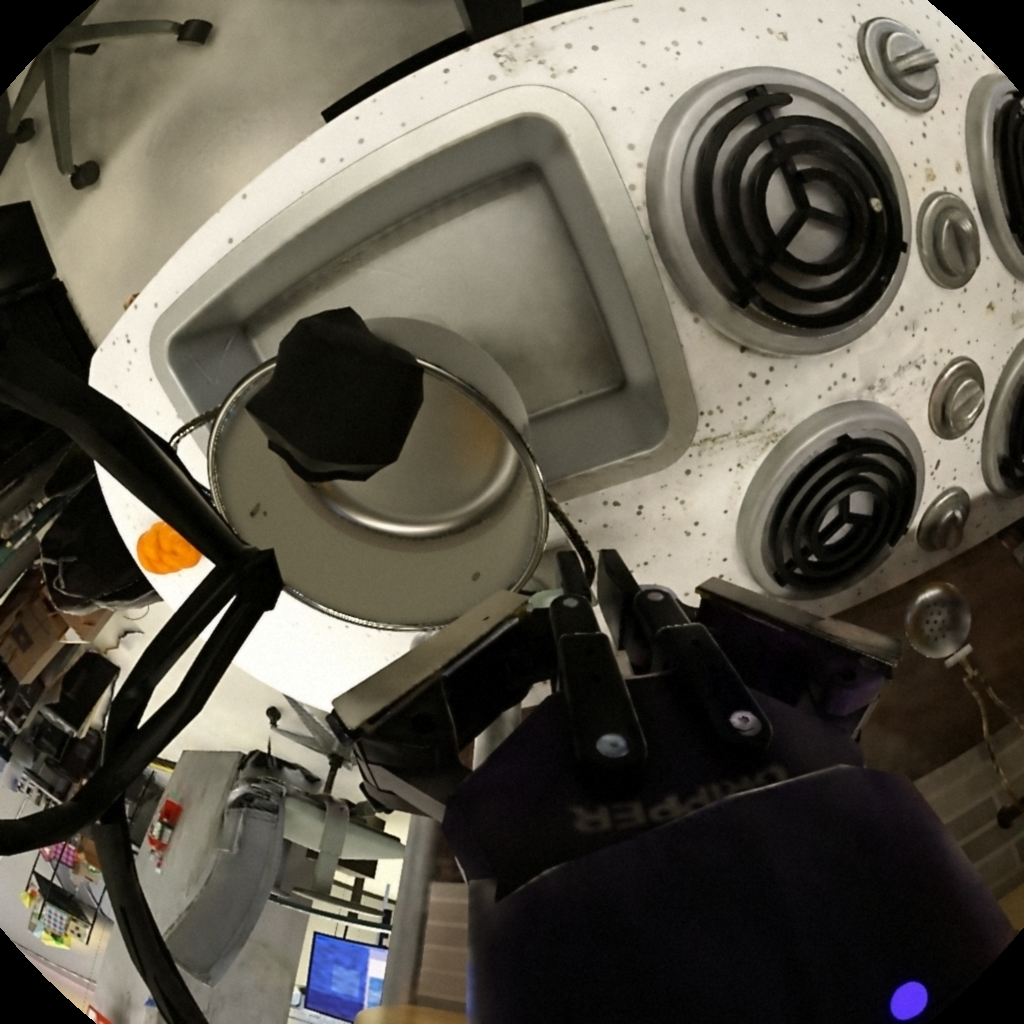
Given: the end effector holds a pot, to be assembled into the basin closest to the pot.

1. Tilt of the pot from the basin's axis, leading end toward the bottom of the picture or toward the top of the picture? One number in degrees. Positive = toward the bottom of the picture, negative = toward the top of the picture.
-5

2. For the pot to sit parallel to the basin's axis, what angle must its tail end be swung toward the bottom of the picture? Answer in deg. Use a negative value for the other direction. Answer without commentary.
-5

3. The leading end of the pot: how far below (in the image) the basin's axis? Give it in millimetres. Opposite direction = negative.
26.7

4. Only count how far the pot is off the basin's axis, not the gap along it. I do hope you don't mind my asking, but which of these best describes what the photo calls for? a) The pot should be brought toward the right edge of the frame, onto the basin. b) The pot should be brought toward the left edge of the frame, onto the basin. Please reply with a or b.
b

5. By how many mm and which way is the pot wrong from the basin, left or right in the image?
7.5 mm right

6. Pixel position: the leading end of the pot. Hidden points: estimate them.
[402, 436]

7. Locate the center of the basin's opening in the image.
[385, 377]

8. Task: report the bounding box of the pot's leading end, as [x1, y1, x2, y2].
[300, 327, 515, 522]

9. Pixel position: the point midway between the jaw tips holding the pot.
[585, 569]

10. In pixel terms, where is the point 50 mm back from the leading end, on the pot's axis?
[371, 503]

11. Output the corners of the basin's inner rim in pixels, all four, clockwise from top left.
[157, 349], [551, 104], [676, 441], [304, 567]

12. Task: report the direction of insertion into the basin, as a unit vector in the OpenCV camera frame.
[0.05, -0.56, 0.83]

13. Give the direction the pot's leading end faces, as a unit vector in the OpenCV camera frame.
[0.04, -0.63, 0.78]

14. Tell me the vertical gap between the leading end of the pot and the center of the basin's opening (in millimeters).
7.1 mm

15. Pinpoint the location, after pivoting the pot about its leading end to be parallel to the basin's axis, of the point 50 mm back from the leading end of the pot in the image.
[368, 493]

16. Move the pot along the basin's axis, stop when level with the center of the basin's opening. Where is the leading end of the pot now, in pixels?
[406, 430]
